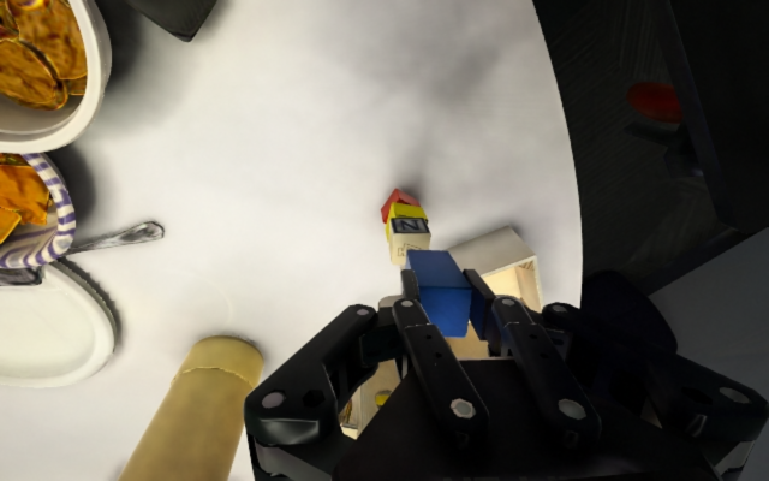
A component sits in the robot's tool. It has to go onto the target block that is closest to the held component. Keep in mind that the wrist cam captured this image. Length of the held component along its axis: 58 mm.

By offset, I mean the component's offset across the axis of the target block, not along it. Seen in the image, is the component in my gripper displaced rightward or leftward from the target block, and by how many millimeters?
Rightward, 5.7 mm

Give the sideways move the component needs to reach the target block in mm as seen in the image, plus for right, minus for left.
-5.7 mm

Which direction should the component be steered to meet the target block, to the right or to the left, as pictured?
It should be steered to the left.

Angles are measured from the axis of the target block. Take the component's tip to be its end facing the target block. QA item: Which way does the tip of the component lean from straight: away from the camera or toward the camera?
The tip leans 14° away from the camera.

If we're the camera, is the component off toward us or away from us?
toward us

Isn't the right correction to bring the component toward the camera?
No

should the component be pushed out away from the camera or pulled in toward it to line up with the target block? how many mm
pushed out away from the camera, 2.3 mm
